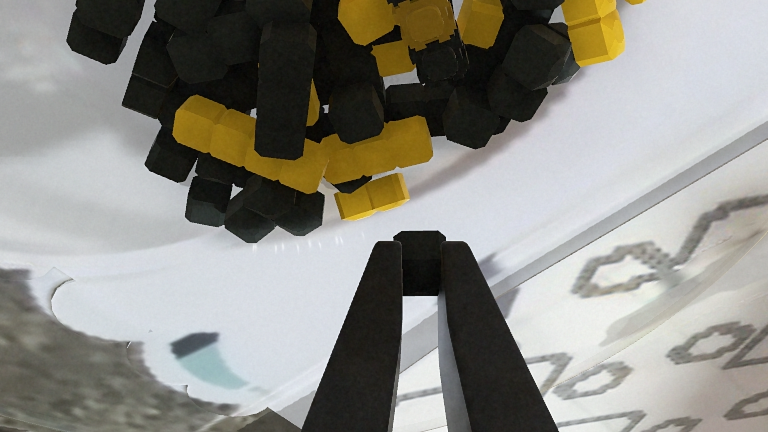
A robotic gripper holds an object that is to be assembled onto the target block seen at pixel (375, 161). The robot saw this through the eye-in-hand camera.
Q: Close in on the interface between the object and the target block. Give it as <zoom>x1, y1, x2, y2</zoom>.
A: <zoom>270, 60, 560, 350</zoom>
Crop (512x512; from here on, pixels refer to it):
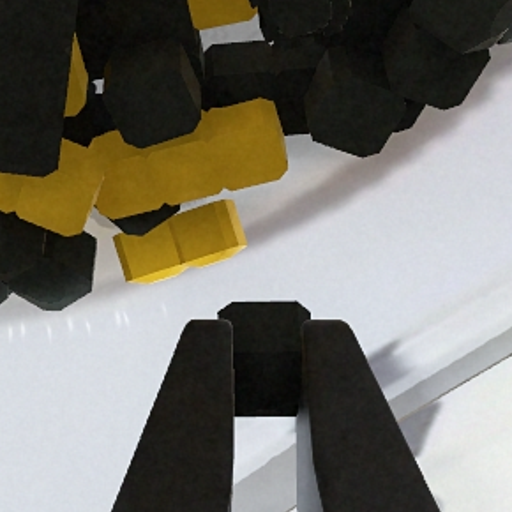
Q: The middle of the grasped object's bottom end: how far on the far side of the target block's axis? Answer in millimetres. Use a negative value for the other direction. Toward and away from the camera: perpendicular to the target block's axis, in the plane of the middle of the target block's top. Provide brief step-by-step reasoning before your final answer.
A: Leading end at (263, 334), target block at (186, 179)
Gap along the axis ≈ 22.1 mm
Pushed straight on, it lands at (250, 189)
Its miss has a component of 14.2 px away from the camera
Scale that way ≈ 7.51 px/mm
Offset = 14.2 / 7.51 = 1.9 mm
Final answer: 1.9
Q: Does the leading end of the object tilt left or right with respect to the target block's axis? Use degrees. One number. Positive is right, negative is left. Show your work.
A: Leading end at (263, 334)
10 mm back along its center line: (267, 416)
If it were straight, that would be at (270, 415)
The difference has a component of 3.2 px left
At about 11.6 px/mm, that's 3.2 / 11.6 = 0.3 mm
Its tail end leans asin(0.3 / 10) = 2° that way, so its leading end points right
Final answer: 2
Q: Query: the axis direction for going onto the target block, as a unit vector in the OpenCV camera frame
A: [-0.02, -0.66, 0.75]
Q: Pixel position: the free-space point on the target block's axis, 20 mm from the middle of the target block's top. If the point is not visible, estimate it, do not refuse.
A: (189, 308)
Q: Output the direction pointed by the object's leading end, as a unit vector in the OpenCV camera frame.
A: [0.00, -0.67, 0.74]
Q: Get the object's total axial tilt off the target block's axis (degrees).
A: 2
